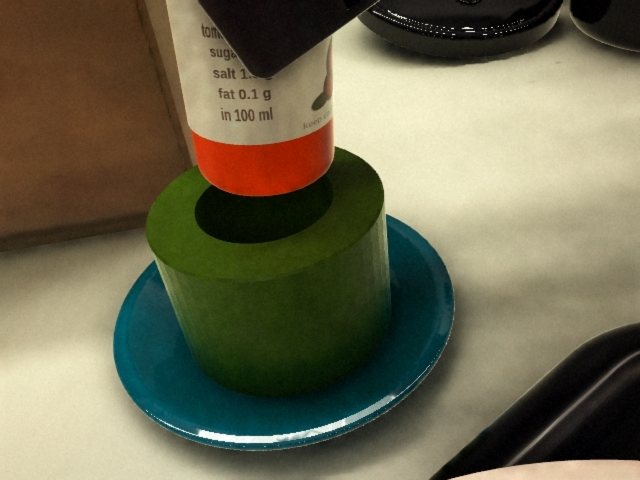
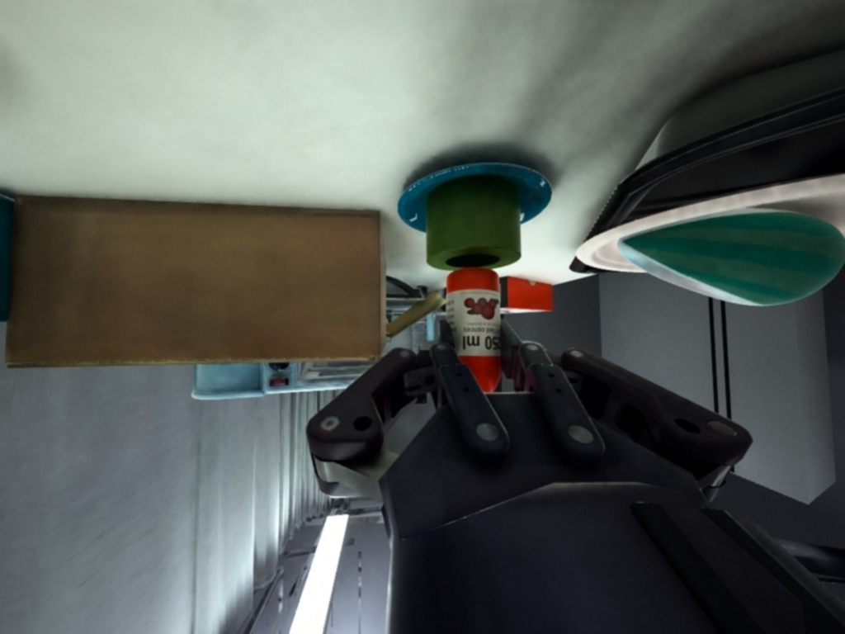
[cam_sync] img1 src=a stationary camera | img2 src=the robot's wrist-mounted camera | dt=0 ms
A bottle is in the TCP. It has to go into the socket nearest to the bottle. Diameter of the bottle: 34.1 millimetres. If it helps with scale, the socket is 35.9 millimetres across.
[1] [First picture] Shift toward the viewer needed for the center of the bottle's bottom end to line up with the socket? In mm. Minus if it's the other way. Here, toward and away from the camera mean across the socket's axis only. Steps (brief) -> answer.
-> The first picture: leading end at (266, 167), socket at (264, 199)
The second picture: leading end at (472, 273), socket at (472, 261)
Let g be the gap along the axis, d the offset away from the first picture's camera, and s the offset to the right in the first picture
s ≈ 2.4 mm
In the first picture it looks 7.7 mm out along the axis: 0.84 g + 0.55 d - 0.01 s = 7.7
In the second picture it looks -0.1 mm across the axis (right is positive): -0.97 d + 0.25 s = -0.1
Solving: g = 8.7 mm, d = 0.7 mm
So: 0.7
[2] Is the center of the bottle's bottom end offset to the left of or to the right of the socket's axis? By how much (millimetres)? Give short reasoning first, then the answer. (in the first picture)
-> Leading end at (266, 167), socket at (264, 199)
Gap along the axis ≈ 8.7 mm
Pushed straight in, it lands at (272, 195)
Its miss has a component of 9.2 px to the right
Scale that way ≈ 3.91 px/mm
Offset = 9.2 / 3.91 = 2.4 mm
So: right, 2.4 mm
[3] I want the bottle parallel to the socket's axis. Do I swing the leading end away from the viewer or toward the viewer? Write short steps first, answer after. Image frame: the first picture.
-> Leading end at (266, 167)
10 mm back along its center line: (263, 129)
If it were straight, that would be at (259, 131)
The difference has a component of 0.6 px away from the viewer
At about 1.93 px/mm, that's 0.6 / 1.93 = 0.3 mm
Its rear end leans asin(0.3 / 10) = 2° that way, so its leading end points toward the viewer
So: away
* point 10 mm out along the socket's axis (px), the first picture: (256, 165)
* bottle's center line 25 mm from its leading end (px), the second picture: (472, 311)
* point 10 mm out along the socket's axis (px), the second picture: (472, 276)
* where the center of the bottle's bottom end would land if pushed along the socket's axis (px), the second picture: (472, 260)
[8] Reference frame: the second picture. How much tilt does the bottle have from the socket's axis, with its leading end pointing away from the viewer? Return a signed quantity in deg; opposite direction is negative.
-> 6
